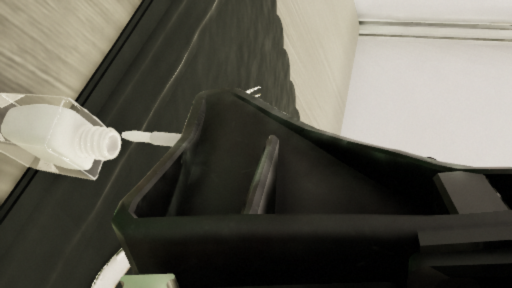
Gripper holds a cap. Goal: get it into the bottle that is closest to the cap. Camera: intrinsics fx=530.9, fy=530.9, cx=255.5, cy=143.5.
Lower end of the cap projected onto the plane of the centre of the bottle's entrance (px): (111, 133)

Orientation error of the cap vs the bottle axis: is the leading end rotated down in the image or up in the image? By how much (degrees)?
Down, 1°
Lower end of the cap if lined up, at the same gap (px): (125, 146)
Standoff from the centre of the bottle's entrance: 5.2 mm
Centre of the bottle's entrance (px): (113, 144)
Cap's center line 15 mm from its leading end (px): (161, 138)
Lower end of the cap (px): (123, 135)

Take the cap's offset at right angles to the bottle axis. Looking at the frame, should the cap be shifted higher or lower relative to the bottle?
Lower

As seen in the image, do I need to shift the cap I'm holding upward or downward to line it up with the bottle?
downward
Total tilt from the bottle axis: 1°
